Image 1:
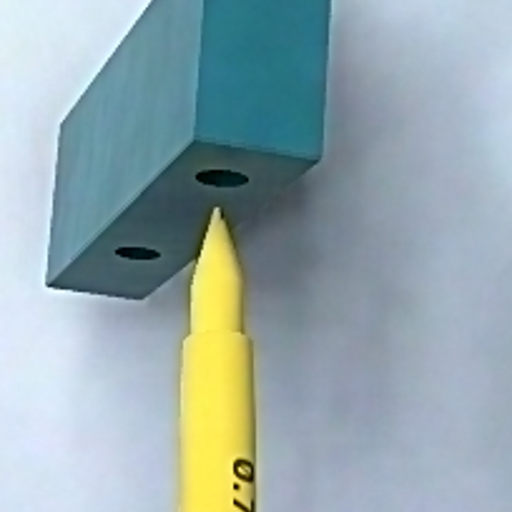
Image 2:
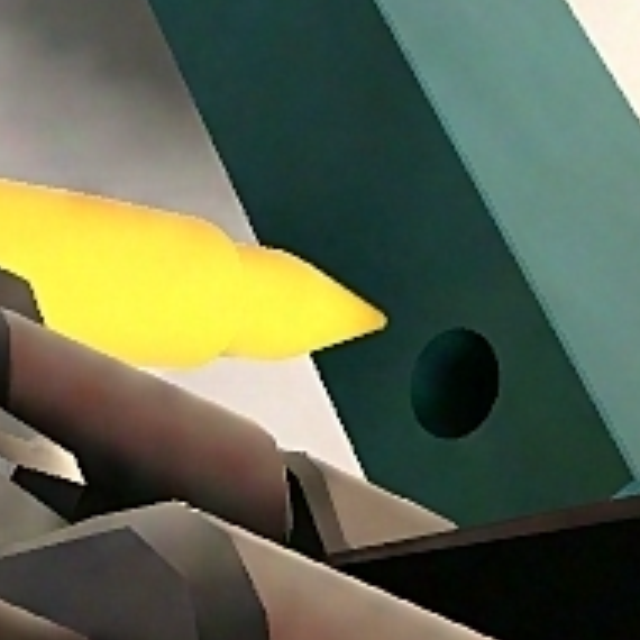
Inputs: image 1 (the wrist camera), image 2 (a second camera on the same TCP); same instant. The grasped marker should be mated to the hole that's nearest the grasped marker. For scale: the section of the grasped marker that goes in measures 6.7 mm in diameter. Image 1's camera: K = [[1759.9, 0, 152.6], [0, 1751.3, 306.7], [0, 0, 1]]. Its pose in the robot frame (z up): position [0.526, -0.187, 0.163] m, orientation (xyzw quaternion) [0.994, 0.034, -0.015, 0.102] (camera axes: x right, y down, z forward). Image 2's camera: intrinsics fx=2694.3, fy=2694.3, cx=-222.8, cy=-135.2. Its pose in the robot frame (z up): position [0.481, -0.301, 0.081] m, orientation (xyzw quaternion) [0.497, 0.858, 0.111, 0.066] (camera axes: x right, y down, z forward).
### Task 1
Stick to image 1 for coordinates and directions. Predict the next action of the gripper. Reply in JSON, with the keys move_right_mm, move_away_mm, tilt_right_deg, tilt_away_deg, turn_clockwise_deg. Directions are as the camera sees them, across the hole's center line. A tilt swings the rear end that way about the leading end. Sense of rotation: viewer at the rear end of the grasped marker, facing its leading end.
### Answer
{"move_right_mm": 0.3, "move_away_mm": -6.2, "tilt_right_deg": -3, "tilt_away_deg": 10, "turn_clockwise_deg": 0}
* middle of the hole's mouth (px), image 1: (221, 178)
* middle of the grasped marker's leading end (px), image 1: (218, 206)
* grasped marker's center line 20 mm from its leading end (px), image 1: (218, 330)
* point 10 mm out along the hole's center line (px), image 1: (217, 244)
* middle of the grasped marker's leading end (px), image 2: (383, 321)
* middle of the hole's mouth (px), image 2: (454, 383)
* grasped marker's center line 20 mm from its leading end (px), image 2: (204, 295)
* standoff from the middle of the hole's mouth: 2.4 mm
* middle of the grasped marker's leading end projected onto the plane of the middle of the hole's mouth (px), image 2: (405, 329)
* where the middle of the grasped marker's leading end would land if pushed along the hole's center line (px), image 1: (219, 191)

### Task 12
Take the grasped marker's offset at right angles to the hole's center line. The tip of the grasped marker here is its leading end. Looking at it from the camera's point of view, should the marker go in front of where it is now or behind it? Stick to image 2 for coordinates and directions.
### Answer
front
